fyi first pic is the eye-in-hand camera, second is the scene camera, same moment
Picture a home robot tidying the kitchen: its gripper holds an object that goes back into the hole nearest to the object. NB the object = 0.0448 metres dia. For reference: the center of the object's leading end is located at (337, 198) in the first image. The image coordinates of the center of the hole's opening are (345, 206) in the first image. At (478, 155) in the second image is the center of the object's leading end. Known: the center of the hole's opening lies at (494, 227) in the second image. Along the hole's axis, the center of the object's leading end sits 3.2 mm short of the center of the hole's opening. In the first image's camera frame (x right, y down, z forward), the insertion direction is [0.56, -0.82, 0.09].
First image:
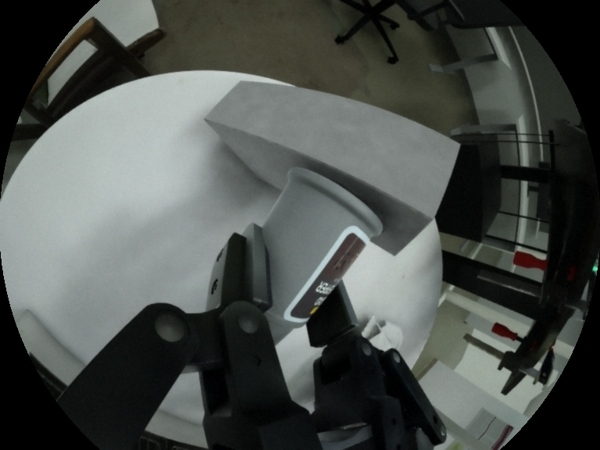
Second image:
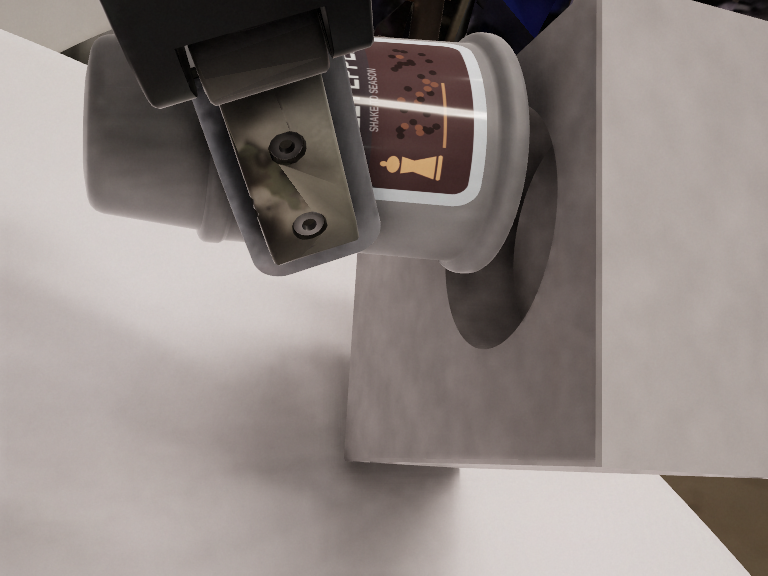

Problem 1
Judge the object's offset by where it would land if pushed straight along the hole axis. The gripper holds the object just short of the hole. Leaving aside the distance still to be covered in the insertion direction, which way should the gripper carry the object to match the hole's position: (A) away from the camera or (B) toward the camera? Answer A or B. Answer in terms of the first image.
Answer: A
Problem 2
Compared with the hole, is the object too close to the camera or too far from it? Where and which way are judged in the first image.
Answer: Too close
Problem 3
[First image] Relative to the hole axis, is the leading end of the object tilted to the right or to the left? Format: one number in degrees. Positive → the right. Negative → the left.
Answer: 1
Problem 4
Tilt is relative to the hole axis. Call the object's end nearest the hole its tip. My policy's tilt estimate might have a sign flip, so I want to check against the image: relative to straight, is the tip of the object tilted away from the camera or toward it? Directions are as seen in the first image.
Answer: The tip is tilted toward the camera.
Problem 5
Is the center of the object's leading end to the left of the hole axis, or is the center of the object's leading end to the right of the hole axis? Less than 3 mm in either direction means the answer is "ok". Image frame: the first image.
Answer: Left
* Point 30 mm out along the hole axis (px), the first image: (310, 259)
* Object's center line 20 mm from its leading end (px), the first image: (309, 238)
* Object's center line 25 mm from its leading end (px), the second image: (351, 146)
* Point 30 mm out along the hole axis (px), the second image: (340, 202)
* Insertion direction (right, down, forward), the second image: [0.94, 0.12, 0.31]
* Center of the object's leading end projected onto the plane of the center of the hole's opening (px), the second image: (493, 158)
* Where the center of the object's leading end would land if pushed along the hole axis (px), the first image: (341, 192)
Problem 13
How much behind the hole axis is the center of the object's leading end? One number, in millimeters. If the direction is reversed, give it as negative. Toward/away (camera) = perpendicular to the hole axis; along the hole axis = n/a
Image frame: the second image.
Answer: 6
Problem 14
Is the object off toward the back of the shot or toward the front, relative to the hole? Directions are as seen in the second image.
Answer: Toward the back
